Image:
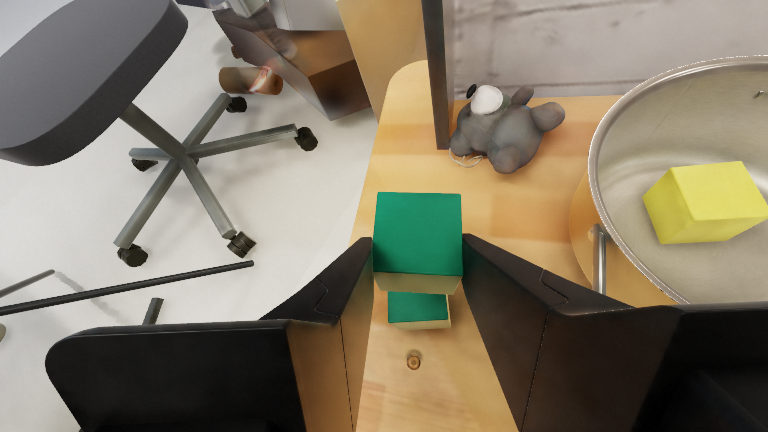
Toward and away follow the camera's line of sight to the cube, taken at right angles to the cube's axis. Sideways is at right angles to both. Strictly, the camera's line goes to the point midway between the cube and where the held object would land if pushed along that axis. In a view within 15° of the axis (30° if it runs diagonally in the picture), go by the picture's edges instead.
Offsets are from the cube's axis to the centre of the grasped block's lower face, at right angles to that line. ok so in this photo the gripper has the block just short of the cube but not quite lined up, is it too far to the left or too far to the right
too far to the right

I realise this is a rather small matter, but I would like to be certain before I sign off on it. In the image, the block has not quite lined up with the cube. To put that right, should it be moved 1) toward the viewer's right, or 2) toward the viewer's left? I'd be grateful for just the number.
2

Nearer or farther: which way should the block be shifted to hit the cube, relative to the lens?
Nearer

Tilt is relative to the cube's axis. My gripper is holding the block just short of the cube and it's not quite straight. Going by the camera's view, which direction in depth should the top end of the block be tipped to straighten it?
Away from the camera

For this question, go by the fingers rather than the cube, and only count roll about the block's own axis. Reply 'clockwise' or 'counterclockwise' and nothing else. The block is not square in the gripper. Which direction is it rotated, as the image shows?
clockwise

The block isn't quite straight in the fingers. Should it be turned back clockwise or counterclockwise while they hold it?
It should be turned back counterclockwise, 7 degrees.

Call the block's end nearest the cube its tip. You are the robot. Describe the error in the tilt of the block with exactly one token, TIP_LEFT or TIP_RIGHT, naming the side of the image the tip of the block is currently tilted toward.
TIP_LEFT

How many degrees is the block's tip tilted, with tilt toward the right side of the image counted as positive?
-6°

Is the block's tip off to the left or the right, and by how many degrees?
The left, 6°

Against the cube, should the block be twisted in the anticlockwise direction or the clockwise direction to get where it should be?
anticlockwise

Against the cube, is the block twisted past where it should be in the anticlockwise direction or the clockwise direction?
clockwise
